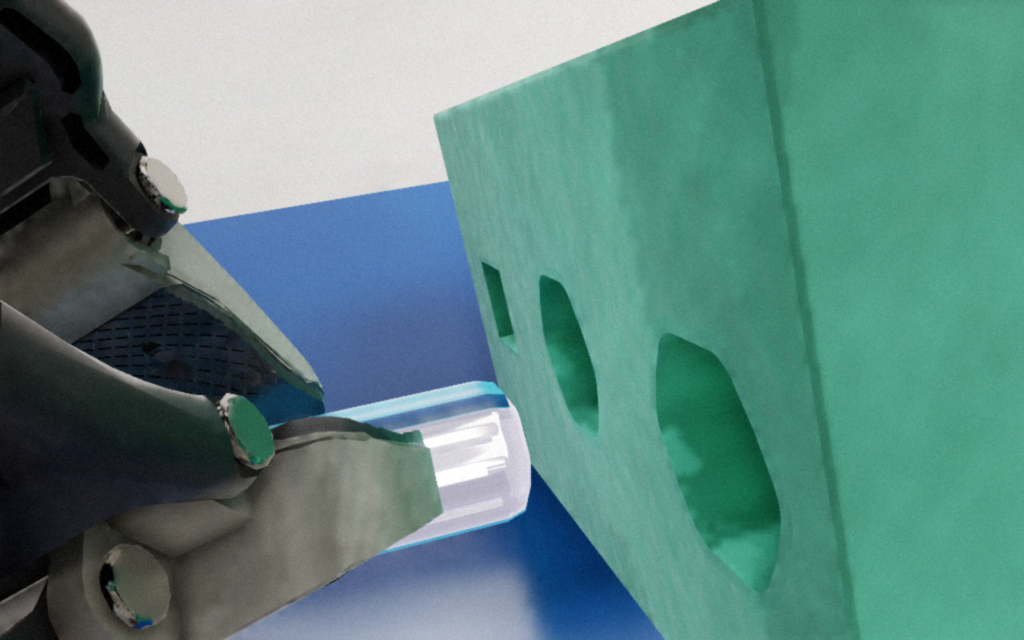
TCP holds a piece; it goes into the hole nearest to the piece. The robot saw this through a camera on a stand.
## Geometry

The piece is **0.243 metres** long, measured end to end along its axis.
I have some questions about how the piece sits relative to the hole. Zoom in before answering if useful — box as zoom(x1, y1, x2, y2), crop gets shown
zoom(390, 110, 920, 640)
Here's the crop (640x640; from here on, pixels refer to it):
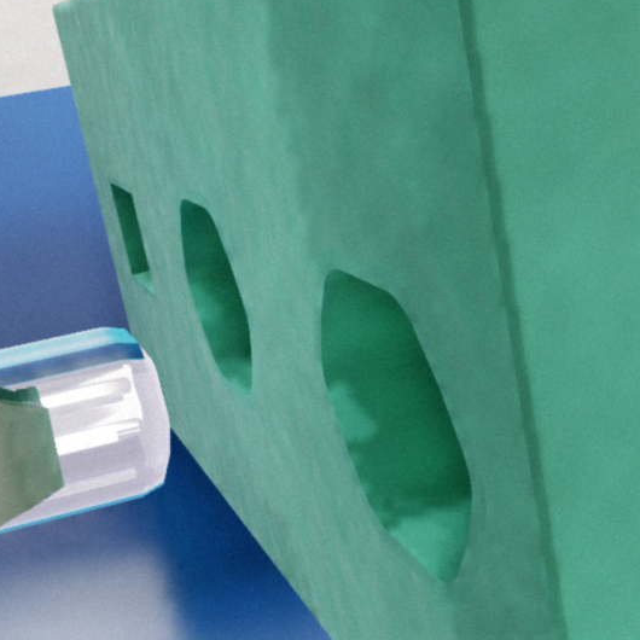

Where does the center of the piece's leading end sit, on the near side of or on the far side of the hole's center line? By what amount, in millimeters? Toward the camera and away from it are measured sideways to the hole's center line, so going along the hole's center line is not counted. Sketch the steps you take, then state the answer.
Leading end at (156, 402), hole at (214, 296)
Gap along the axis ≈ 12.2 mm
Pushed straight in, it lands at (240, 376)
Its miss has a component of 1.5 px to the near side
Scale that way ≈ 1.67 px/mm
Offset = 1.5 / 1.67 = 0.9 mm
=> Near side, 0.9 mm

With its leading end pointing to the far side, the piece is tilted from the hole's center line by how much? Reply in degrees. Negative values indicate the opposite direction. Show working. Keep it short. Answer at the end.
Leading end at (156, 402)
10 mm back along its center line: (85, 419)
If it were straight, that would be at (86, 424)
The difference has a component of 0.2 px to the near side
At about 0.67 px/mm, that's 0.2 / 0.67 = 0.3 mm
Its rear end leans asin(0.3 / 10) = 2° that way, so its leading end points to the far side
=> 2

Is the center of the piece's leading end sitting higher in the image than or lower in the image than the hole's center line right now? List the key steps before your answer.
Leading end at (156, 402), hole at (214, 296)
Gap along the axis ≈ 12.2 mm
Pushed straight in, it lands at (240, 376)
Its miss has a component of 84.1 px toward the bottom of the picture
Scale that way ≈ 7.24 px/mm
Offset = 84.1 / 7.24 = 11.6 mm
=> Lower
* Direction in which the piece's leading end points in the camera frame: [0.96, -0.20, 0.21]
